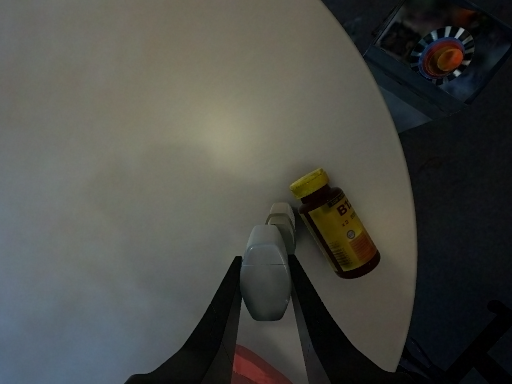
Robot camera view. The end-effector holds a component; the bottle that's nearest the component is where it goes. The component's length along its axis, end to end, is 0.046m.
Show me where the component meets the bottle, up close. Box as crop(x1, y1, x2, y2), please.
crop(250, 190, 350, 290)
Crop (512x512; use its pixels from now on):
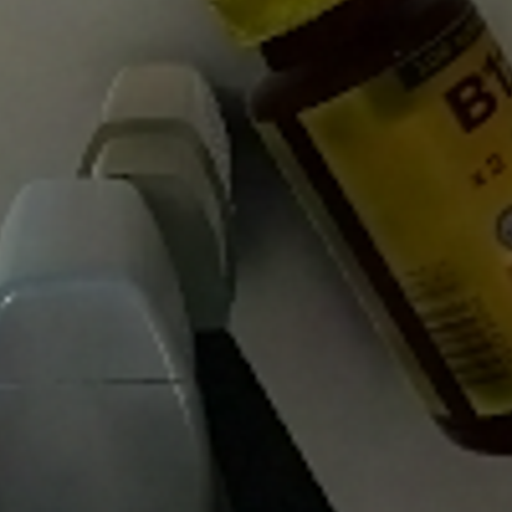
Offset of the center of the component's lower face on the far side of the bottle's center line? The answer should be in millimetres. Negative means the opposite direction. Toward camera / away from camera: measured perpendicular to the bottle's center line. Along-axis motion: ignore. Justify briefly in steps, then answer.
Leading end at (83, 331), bottle at (144, 306)
Gap along the axis ≈ 4.6 mm
Pushed straight on, it lands at (86, 320)
Its miss has a component of 25.2 px further from the camera
Scale that way ≈ 6.48 px/mm
Offset = 25.2 / 6.48 = 3.9 mm
So: 3.9
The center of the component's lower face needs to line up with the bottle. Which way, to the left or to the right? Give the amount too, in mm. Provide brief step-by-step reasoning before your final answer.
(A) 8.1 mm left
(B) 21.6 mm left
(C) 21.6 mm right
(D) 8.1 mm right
Leading end at (83, 331), bottle at (144, 306)
Gap along the axis ≈ 4.6 mm
Pushed straight on, it lands at (86, 320)
Its miss has a component of 55.1 px to the left
Scale that way ≈ 6.77 px/mm
Offset = 55.1 / 6.77 = 8.1 mm
So: D
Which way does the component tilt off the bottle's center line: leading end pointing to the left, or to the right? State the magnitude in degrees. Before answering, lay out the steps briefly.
Leading end at (83, 331)
30 mm back along its center line: (81, 420)
If it were straight, that would be at (61, 421)
The difference has a component of 19.3 px to the right
At about 8.28 px/mm, that's 19.3 / 8.28 = 2.3 mm
Its back end leans asin(2.3 / 30) = 4° that way, so its leading end points to the left
So: 4 degrees left
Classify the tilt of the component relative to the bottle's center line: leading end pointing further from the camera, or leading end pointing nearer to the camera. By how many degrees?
1 degree further
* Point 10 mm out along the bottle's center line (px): (142, 331)
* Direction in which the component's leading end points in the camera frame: [0.05, -0.10, 0.99]
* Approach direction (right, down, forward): [0.13, -0.10, 0.99]
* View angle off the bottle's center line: 20 degrees
